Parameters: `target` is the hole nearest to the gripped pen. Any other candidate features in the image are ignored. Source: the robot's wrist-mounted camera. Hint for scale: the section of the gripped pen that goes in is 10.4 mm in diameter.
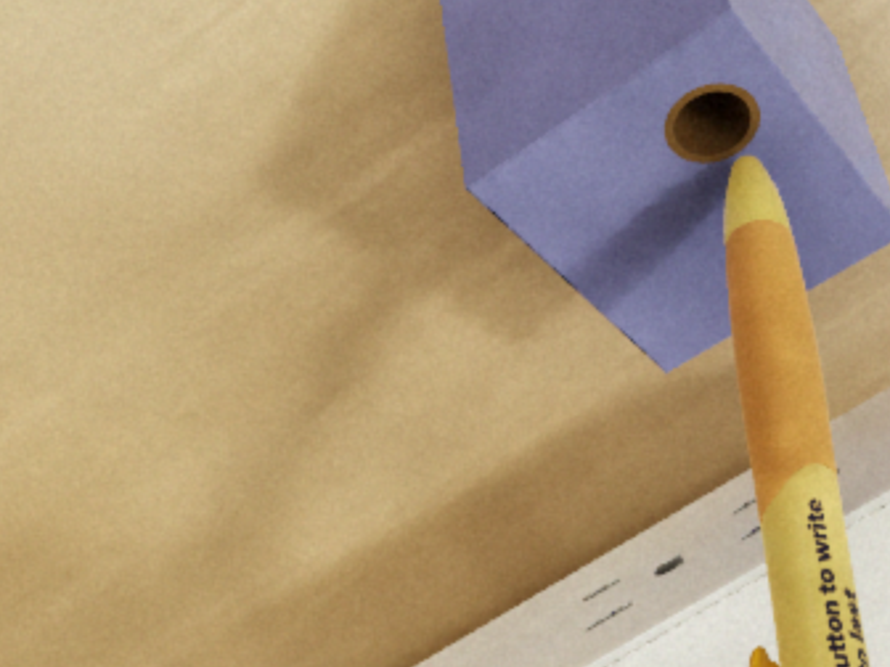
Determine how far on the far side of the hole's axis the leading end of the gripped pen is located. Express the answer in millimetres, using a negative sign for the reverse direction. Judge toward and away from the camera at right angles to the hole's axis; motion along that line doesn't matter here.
6.4
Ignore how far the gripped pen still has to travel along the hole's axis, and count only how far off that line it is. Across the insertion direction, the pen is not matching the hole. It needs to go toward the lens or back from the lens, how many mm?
Toward the lens, 6.4 mm.
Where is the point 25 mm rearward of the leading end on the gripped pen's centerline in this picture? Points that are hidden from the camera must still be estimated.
[765, 291]
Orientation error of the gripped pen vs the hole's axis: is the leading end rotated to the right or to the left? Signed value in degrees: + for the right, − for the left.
5
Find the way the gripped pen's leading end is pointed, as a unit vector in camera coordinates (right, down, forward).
[-0.05, -0.82, 0.57]
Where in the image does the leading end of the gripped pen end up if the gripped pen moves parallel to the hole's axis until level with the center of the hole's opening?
[742, 151]
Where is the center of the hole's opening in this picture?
[712, 124]
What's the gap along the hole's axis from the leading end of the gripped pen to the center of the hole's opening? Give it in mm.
3.1 mm
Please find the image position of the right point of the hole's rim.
[750, 111]
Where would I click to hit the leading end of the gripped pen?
[746, 165]
